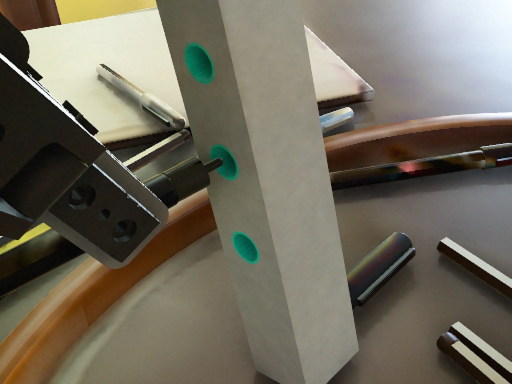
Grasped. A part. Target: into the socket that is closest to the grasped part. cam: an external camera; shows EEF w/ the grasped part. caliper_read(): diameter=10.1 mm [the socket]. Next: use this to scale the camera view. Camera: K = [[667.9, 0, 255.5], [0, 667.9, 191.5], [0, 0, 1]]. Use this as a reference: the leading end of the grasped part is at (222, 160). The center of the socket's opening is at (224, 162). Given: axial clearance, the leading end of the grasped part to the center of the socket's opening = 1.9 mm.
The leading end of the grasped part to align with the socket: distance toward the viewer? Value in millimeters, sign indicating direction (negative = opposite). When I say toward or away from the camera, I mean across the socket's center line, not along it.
-2.7
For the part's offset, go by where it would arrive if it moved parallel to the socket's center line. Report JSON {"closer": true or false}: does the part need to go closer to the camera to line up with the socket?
{"closer": false}
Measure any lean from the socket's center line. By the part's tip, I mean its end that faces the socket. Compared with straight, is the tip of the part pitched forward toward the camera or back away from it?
The tip is pitched forward toward the camera.
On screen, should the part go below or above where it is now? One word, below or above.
below
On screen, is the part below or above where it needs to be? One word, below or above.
above
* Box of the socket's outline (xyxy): [212, 146, 236, 177]
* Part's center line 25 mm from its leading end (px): (147, 199)
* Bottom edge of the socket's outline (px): (233, 177)
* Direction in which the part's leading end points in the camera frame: [0.81, -0.45, 0.37]
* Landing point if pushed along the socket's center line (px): (227, 157)
